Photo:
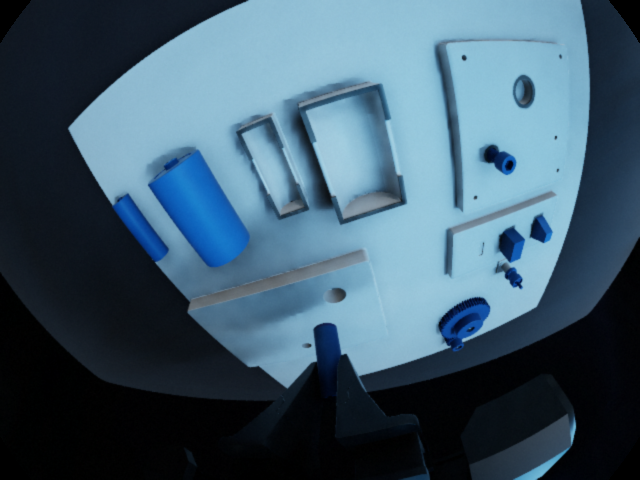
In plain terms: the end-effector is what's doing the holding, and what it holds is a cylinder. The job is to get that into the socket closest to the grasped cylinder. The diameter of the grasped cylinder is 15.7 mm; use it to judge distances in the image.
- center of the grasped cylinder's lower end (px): (324, 328)
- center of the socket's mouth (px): (334, 295)
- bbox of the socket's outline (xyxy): [323, 288, 346, 303]
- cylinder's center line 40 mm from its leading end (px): (333, 384)
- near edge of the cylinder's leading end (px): (323, 322)
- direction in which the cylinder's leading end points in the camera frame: [-0.11, -0.65, 0.76]
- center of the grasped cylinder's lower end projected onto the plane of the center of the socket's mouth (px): (321, 298)
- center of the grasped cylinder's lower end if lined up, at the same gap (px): (339, 325)

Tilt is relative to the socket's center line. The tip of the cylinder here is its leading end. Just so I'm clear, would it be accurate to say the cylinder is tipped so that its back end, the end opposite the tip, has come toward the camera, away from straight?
No

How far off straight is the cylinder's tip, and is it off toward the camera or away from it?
4.1°, toward the camera

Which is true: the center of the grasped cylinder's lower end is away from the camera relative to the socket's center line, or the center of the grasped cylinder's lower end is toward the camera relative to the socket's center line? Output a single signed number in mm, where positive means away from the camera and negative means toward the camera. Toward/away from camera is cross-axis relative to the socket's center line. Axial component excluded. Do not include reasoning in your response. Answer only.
+1.3
